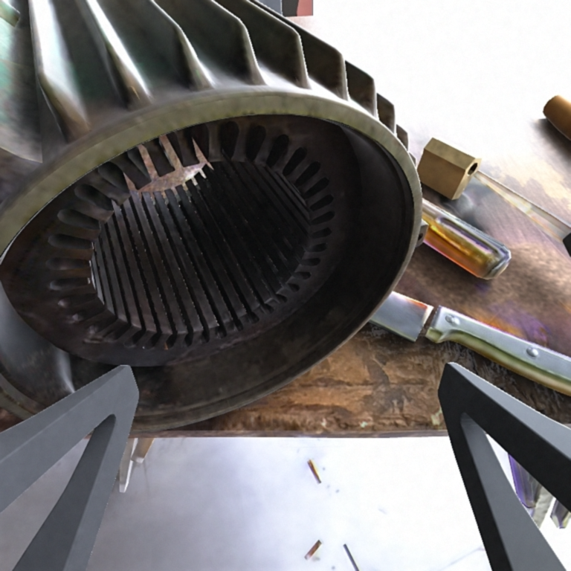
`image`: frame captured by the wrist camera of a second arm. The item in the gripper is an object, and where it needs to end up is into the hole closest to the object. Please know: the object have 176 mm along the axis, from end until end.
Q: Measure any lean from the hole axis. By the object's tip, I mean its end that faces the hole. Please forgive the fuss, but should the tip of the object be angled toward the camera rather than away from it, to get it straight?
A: Yes
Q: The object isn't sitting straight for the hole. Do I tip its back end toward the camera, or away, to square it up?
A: Away
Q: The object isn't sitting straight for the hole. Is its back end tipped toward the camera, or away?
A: Toward
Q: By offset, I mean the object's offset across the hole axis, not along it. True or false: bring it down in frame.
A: False
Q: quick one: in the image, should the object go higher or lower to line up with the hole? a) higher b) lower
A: a
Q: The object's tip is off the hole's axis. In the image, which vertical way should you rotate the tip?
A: Down
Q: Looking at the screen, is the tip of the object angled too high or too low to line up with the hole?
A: Too high
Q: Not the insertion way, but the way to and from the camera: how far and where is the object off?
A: 4.4 mm too far from the camera
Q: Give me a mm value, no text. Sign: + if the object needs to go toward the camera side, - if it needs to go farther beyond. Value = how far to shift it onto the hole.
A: 4.4
